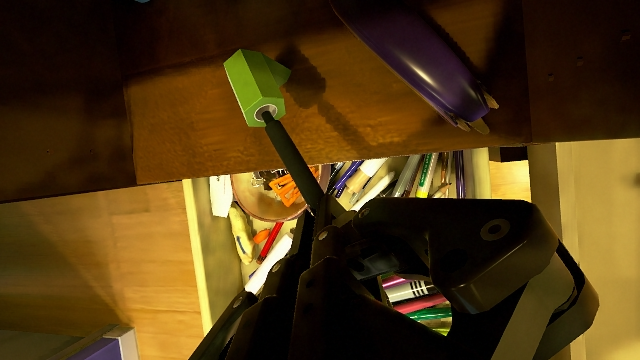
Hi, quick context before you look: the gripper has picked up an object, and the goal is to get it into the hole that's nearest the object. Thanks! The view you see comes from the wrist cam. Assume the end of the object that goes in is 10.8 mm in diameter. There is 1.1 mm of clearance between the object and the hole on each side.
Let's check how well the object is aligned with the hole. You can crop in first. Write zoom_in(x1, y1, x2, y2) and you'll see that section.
zoom_in(210, 80, 310, 180)
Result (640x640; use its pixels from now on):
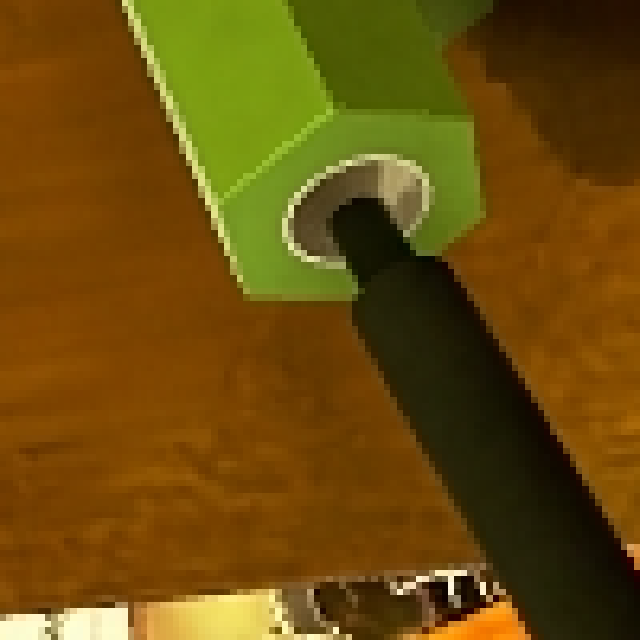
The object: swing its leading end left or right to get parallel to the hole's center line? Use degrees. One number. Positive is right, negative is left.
4.9
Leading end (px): x=356, y=217
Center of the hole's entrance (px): x=357, y=211
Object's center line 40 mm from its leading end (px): x=553, y=551
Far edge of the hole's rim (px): x=376, y=251
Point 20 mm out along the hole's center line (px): x=434, y=379
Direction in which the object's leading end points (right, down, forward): [-0.48, -0.78, 0.39]
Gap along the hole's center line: 1 mm
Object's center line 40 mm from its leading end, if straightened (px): x=516, y=568
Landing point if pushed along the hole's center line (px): x=354, y=213
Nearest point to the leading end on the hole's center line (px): x=359, y=216
